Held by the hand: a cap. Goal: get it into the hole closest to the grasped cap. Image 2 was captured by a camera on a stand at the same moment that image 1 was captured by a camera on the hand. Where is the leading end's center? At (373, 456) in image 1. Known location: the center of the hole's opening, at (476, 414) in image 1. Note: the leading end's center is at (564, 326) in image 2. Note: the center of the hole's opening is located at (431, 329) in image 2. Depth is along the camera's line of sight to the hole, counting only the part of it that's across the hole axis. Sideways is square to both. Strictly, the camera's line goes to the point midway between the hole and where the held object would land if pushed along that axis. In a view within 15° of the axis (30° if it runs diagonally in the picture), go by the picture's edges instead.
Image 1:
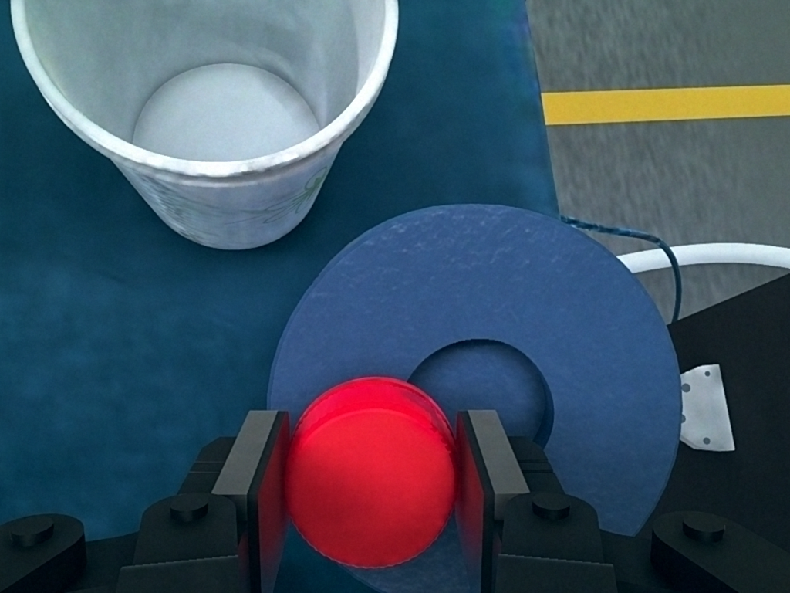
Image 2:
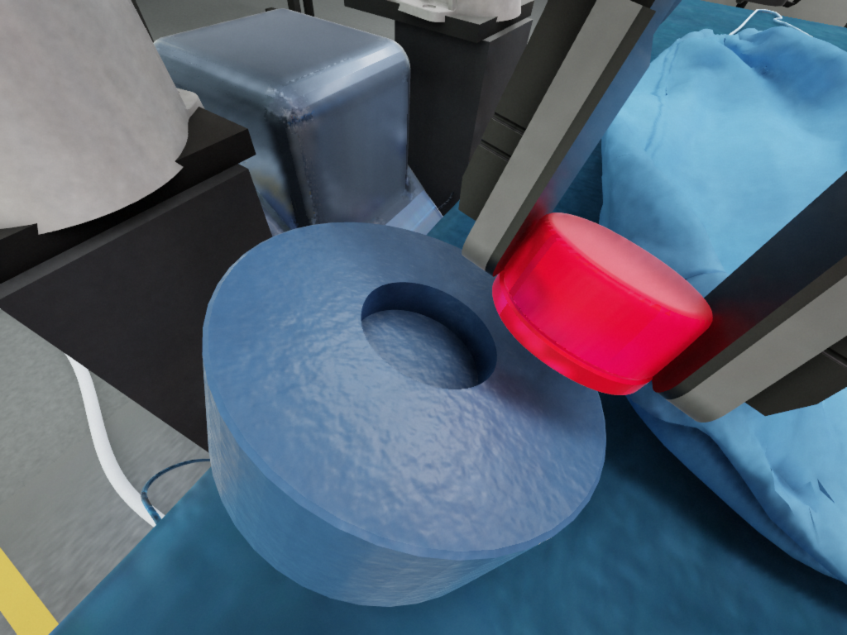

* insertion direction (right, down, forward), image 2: [-0.35, 0.70, 0.62]
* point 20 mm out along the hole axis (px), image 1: (489, 441)
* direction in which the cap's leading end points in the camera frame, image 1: [-0.01, -0.16, 0.99]
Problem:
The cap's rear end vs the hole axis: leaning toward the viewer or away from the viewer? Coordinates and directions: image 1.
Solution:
away
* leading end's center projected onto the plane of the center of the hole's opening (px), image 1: (373, 432)
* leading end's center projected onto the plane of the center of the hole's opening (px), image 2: (516, 381)
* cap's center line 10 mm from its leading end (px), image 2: (601, 286)
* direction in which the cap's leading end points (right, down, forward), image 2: [-0.39, 0.71, 0.58]
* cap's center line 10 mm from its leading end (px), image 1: (373, 476)
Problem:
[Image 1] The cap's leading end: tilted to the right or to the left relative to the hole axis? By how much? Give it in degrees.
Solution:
2 deg right
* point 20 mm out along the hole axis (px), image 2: (469, 257)
